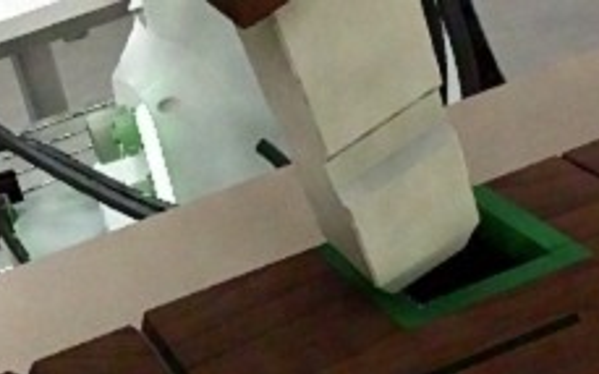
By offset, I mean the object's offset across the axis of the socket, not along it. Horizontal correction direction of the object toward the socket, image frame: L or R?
R

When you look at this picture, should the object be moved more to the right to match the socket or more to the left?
right

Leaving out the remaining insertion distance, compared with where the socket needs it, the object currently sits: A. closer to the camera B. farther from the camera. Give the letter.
A

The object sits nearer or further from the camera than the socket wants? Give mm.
Nearer, 2.3 mm.

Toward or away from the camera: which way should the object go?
Away from the camera

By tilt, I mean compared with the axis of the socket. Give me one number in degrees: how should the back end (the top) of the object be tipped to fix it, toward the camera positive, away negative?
-12°

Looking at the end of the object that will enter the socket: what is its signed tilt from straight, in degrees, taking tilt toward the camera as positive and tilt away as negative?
-12°

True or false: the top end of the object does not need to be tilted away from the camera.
False

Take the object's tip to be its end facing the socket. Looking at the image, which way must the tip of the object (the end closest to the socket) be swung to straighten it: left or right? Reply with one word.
left

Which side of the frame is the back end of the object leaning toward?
Left

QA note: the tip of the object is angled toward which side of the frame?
Right
